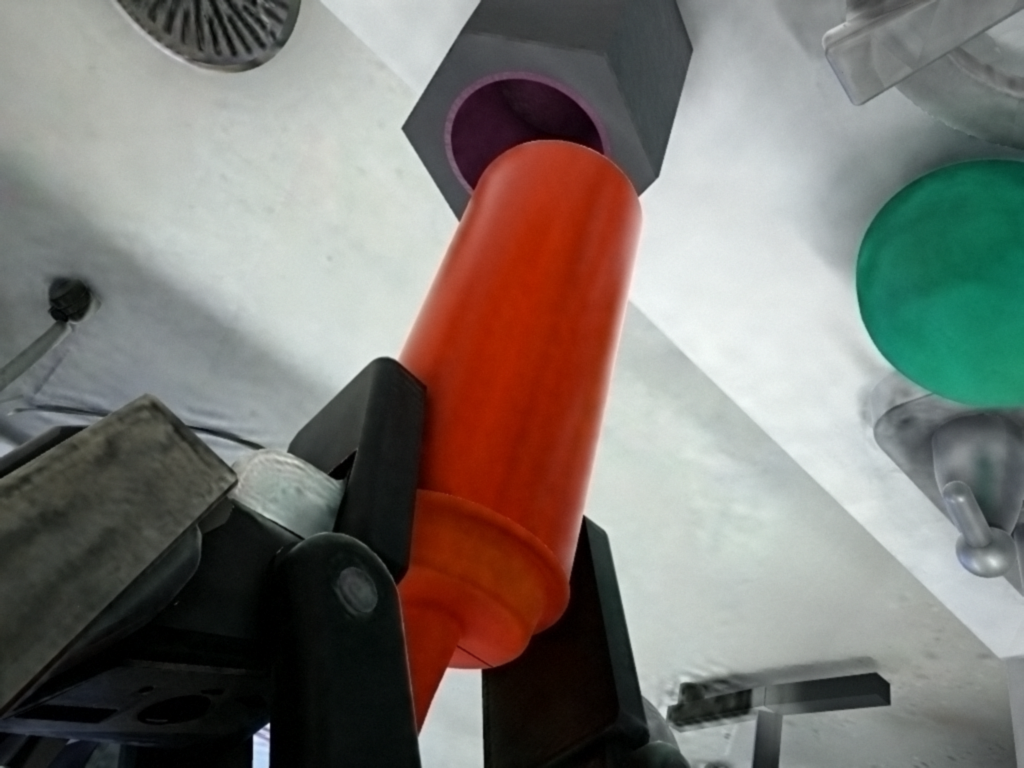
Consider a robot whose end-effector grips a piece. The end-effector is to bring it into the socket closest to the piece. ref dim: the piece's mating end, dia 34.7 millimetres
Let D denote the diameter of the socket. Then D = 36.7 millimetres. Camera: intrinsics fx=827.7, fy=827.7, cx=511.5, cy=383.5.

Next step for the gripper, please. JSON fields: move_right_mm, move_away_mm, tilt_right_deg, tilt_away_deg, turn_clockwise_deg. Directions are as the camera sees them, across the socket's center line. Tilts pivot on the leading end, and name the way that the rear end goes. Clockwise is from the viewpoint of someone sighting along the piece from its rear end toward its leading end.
{"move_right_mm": -11.5, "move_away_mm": 9.3, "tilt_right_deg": -2, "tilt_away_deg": 3, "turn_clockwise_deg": 0}
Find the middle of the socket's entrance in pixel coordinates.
(526,153)
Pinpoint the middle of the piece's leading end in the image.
(557,215)
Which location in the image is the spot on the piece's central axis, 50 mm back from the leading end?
(500,390)
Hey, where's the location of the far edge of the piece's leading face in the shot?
(529,276)
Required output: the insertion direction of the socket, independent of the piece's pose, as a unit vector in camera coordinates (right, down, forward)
[0.27, -0.73, 0.63]
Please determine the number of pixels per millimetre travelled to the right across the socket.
4.3
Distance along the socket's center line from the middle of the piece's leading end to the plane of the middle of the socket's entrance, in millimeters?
27.8 mm
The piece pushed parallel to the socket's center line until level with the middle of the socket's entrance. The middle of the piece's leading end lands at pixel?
(586,142)
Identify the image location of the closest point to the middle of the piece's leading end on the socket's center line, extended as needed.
(492,225)
